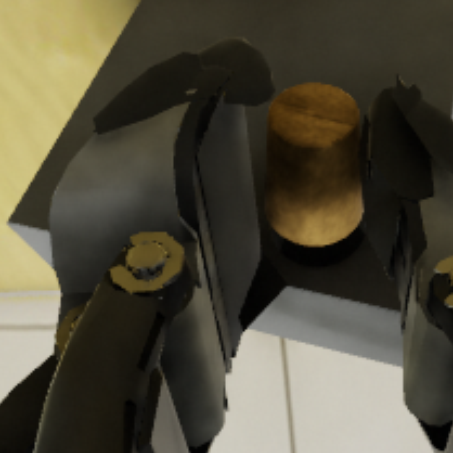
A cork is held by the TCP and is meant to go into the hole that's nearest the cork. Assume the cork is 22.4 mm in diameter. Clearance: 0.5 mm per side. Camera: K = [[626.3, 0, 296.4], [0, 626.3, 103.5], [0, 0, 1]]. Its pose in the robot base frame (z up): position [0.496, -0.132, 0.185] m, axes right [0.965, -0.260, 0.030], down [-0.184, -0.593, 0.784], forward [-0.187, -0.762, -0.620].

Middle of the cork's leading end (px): [314, 204]
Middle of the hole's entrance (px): [318, 220]
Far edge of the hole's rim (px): [309, 178]
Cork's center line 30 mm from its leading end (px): [313, 113]
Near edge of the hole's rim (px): [327, 266]
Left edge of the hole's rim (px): [269, 230]
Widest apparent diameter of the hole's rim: 99 px
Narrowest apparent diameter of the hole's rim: 89 px
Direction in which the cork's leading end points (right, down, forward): [0.02, 0.70, 0.71]
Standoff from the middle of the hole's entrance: 7.9 mm
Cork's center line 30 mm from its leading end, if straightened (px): [298, 127]
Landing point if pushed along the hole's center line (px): [317, 220]

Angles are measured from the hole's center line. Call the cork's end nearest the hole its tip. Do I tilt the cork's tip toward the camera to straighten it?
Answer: No.

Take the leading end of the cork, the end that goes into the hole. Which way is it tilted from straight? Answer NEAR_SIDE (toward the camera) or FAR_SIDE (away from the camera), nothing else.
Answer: NEAR_SIDE

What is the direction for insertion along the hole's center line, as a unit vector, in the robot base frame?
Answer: [-0.14, -0.99, 0.00]

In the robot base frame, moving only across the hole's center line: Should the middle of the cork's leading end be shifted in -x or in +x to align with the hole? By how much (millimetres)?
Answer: +x, 0.2 mm

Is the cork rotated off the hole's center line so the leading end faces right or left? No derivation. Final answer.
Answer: Left

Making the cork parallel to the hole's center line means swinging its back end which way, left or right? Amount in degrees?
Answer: Left, 6°

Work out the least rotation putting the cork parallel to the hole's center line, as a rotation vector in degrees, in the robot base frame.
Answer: [6, -1, 6]

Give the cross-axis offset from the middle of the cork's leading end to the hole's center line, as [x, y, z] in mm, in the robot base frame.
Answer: [0.2, 0.0, 0.0]

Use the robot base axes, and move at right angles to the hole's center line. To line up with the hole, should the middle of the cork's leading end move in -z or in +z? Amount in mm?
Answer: 0.0 mm
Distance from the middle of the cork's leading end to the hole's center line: 0.2 mm
